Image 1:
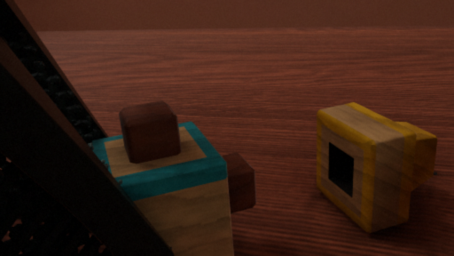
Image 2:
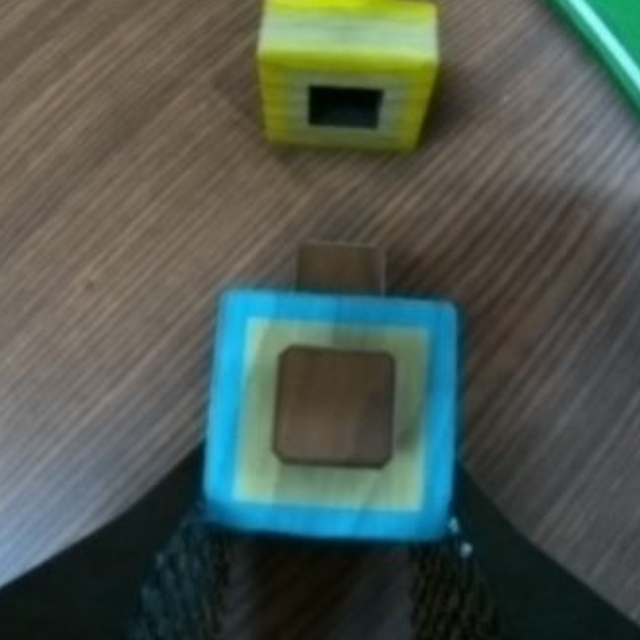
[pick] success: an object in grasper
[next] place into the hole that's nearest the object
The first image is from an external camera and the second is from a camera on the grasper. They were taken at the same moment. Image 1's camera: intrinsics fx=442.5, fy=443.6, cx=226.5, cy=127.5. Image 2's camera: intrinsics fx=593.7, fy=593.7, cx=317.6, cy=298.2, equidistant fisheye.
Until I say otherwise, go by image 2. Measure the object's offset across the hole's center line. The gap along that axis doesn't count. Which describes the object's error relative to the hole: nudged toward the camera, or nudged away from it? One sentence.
It's nudged toward the camera.
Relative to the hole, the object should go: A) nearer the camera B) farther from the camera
B
